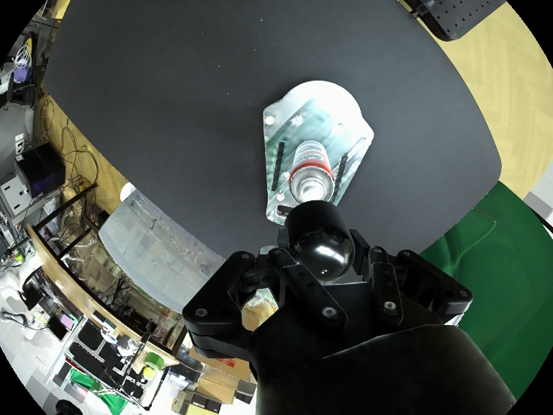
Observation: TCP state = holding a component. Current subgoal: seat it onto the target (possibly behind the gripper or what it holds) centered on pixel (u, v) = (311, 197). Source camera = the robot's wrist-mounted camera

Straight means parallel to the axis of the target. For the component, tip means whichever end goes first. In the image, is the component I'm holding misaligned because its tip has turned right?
No

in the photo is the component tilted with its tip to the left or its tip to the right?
left

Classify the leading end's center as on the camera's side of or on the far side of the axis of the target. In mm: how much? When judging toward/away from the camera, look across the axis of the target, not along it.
far side, 9.3 mm

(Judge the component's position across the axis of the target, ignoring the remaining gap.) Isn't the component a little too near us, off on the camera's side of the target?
No

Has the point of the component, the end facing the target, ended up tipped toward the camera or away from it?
Toward the camera

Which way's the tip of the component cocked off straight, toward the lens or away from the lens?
Toward
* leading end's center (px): [314, 226]
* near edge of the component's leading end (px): [314, 199]
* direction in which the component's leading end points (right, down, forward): [0.02, -0.50, 0.86]
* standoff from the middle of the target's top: 39.0 mm
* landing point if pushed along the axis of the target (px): [314, 205]
